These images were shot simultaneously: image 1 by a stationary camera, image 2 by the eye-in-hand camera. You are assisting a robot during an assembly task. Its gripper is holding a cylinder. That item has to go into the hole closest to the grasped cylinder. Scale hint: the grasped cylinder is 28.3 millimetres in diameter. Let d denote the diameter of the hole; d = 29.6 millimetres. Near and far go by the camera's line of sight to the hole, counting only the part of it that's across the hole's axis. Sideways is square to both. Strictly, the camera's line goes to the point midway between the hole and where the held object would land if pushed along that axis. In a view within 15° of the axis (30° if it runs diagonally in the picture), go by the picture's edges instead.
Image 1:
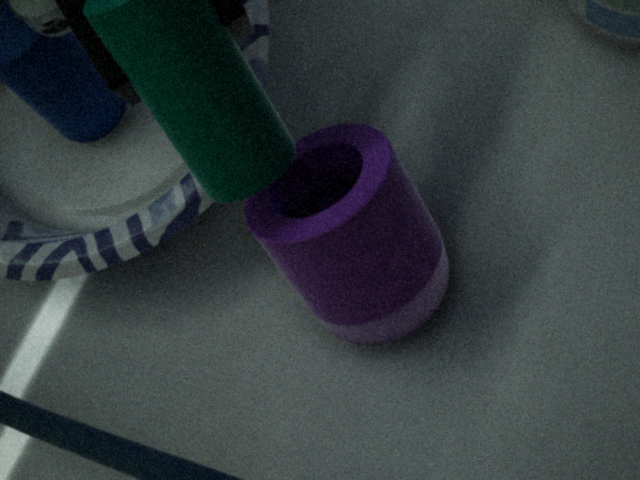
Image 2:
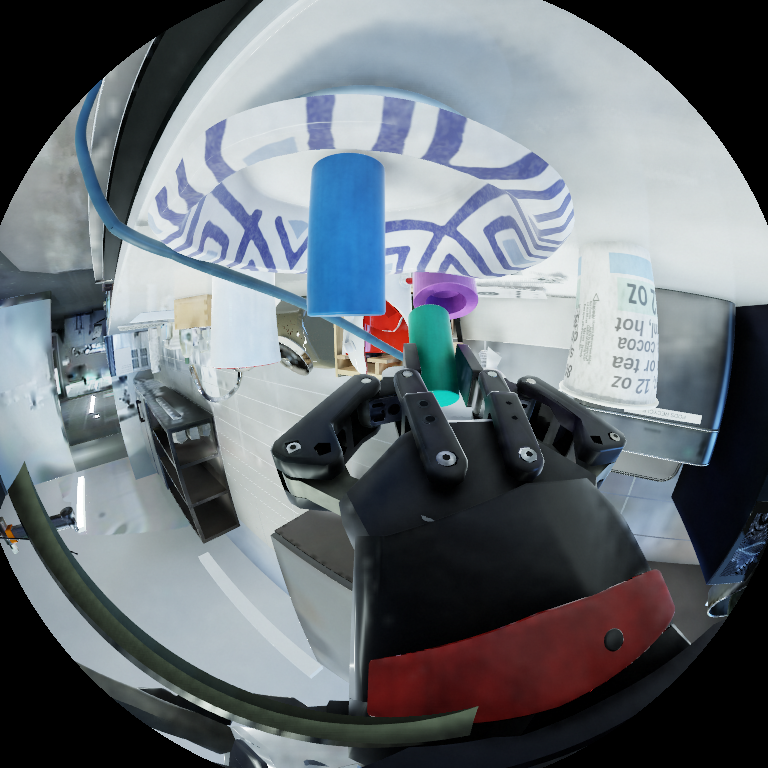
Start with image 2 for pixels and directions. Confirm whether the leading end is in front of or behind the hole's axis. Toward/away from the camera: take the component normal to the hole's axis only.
In front
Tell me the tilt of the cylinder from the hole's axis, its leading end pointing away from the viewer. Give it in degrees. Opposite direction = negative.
+5.4
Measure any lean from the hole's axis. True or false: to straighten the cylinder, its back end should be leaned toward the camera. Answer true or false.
false
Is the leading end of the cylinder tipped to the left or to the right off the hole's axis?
Left
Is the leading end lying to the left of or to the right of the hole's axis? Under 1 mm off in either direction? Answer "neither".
Left
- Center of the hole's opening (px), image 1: (315, 179)
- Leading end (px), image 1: (252, 170)
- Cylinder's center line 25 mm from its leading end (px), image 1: (205, 97)
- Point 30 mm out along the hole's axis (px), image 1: (264, 100)
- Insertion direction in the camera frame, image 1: [0.45, 0.65, 0.61]
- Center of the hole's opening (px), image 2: (446, 303)
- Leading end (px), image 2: (428, 316)
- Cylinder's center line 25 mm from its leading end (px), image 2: (431, 347)
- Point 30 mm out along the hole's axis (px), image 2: (448, 340)
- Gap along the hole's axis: 13.2 mm
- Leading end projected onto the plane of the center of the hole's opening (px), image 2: (427, 301)
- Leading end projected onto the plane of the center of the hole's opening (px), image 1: (275, 202)
